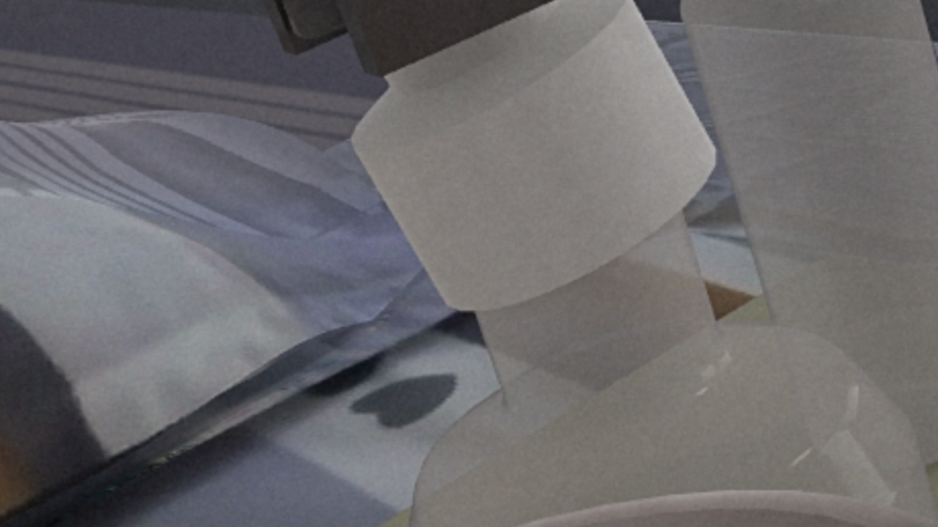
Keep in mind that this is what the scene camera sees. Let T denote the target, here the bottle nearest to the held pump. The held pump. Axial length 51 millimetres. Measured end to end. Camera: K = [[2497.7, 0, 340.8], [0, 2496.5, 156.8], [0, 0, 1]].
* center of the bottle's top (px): [612, 370]
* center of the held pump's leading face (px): [579, 227]
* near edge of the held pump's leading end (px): [594, 276]
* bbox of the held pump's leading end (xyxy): [441, 146, 720, 312]
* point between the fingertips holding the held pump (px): [415, 11]
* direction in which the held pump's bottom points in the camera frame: [0.47, 0.85, 0.24]
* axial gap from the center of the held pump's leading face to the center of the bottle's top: 15.4 mm
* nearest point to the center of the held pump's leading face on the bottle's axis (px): [560, 207]
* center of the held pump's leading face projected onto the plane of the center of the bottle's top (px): [633, 394]

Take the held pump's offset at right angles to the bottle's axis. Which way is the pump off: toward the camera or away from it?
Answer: Toward the camera, 5.9 mm.

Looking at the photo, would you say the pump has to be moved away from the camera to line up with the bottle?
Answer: Yes

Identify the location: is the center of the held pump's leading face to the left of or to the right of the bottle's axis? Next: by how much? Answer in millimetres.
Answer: right, 1.0 mm

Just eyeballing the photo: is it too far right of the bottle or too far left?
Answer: It's too far right.

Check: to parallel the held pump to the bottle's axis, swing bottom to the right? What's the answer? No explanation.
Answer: no

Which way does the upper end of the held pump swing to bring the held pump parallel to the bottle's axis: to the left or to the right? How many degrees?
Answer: right, 9.5°

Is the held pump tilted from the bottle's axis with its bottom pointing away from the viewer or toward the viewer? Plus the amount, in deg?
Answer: toward, 2.2°

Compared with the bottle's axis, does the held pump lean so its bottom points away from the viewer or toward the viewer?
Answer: toward
